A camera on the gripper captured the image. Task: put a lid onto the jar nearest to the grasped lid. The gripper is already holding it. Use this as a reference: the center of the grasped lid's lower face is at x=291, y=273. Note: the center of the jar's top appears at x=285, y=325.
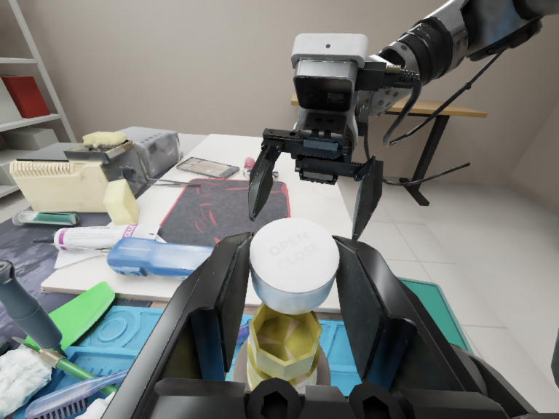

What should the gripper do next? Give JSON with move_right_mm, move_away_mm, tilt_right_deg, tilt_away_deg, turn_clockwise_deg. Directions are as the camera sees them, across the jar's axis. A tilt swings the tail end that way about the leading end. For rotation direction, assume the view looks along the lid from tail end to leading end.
{"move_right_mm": -0.1, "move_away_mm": -13.8, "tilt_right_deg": 0, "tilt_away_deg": 12, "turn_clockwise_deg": 0}

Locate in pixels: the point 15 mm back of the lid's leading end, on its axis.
x=293, y=253

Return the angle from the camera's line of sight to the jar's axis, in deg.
31°

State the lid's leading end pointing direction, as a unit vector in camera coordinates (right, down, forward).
[-0.02, 0.72, 0.70]

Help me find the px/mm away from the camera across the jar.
2.3

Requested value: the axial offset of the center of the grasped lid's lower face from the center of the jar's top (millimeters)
16 mm

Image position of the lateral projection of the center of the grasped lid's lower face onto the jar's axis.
x=288, y=301

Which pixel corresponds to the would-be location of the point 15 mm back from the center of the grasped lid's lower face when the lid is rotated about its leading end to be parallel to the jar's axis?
x=294, y=247

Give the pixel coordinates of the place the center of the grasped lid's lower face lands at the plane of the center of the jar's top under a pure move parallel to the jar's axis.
x=289, y=297
